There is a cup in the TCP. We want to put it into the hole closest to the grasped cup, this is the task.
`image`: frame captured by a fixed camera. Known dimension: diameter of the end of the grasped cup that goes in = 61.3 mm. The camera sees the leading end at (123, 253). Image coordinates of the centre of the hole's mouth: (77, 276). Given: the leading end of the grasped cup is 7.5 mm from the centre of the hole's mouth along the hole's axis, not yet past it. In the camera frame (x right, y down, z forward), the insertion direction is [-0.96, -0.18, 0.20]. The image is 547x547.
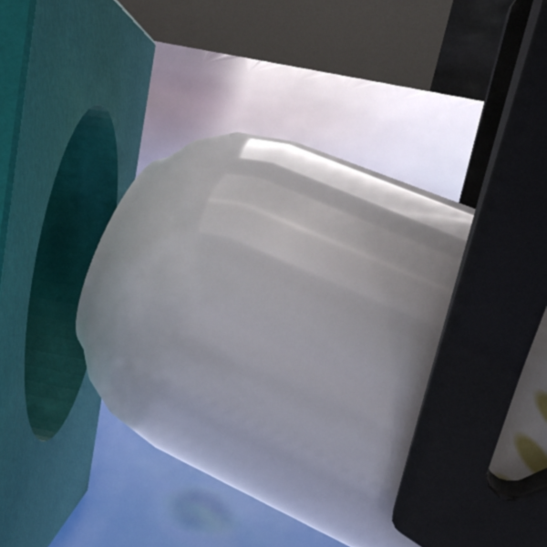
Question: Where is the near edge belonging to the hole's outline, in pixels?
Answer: (33, 272)
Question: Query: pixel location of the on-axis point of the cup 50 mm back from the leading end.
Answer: (372, 363)
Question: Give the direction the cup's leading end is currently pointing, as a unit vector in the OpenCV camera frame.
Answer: [-0.88, -0.42, 0.25]
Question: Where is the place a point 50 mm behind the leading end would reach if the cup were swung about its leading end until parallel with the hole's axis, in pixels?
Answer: (392, 297)
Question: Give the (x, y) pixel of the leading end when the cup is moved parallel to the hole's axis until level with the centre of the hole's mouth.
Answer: (86, 247)
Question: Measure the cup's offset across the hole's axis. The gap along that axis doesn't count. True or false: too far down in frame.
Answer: False
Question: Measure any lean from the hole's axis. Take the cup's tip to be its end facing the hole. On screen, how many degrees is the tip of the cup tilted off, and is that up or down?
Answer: 14°, up
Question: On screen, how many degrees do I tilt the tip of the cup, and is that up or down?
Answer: 14°, down
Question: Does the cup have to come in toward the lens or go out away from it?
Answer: in
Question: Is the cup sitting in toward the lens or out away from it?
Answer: out
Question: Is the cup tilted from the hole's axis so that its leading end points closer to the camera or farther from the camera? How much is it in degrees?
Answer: farther, 4°
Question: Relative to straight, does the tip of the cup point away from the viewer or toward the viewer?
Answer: away
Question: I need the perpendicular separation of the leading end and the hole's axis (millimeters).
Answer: 6.7 mm
